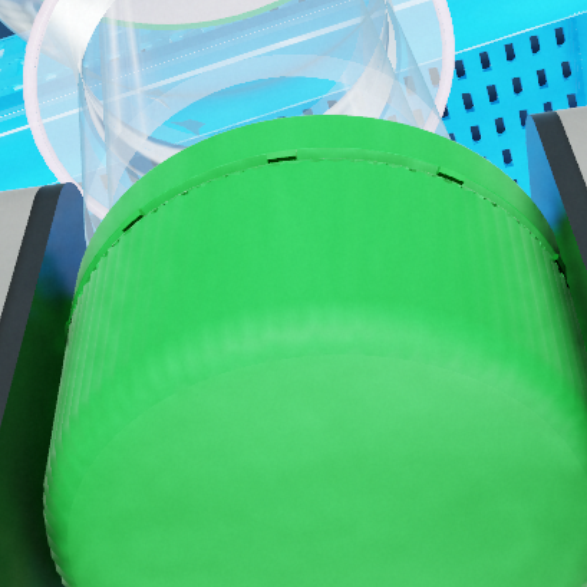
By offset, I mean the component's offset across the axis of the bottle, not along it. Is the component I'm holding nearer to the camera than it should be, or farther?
It's farther than it should be.
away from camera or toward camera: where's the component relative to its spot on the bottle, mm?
away from camera, 3.3 mm
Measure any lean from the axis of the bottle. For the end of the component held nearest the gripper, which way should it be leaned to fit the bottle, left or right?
right
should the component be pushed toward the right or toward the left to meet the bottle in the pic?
toward the left
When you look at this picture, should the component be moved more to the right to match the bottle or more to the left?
left
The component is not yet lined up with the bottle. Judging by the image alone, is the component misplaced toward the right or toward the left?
Toward the right
